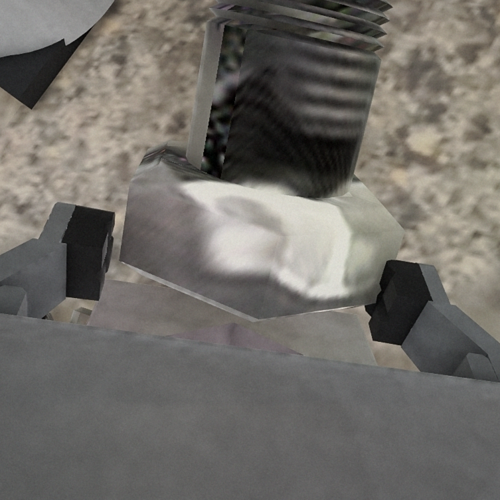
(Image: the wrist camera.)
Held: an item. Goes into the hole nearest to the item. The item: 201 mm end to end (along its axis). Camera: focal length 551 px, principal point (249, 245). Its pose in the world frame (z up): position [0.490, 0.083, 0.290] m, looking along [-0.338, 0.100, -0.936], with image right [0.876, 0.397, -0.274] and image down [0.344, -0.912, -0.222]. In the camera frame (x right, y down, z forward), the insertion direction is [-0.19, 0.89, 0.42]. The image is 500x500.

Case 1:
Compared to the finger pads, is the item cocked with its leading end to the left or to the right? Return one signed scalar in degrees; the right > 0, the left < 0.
1

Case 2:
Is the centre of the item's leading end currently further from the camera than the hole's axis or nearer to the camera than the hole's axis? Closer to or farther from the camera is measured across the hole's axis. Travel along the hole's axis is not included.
further

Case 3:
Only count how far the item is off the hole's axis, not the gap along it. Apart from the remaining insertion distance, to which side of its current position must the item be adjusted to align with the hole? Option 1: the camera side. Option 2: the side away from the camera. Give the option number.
1

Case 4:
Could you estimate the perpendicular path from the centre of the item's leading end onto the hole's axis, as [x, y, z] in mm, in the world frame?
[10.7, -6.9, 10.8]

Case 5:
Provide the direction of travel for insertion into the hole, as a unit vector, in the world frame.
[0.00, -0.84, -0.54]

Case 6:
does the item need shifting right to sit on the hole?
yes

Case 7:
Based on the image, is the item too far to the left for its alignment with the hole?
Yes

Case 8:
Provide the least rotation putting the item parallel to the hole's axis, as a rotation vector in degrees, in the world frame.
[4, 1, -1]

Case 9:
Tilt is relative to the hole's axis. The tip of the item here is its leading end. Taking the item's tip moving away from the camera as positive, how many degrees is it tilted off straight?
-4°

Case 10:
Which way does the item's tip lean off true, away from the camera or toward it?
Toward
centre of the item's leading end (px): (246, 267)
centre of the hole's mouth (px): (236, 398)
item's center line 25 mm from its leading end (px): (263, 191)
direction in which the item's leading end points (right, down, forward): [-0.19, 0.91, 0.36]
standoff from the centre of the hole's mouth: 37.6 mm
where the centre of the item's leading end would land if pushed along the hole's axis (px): (226, 364)
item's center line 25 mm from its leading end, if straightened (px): (262, 192)
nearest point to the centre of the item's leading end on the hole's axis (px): (259, 296)
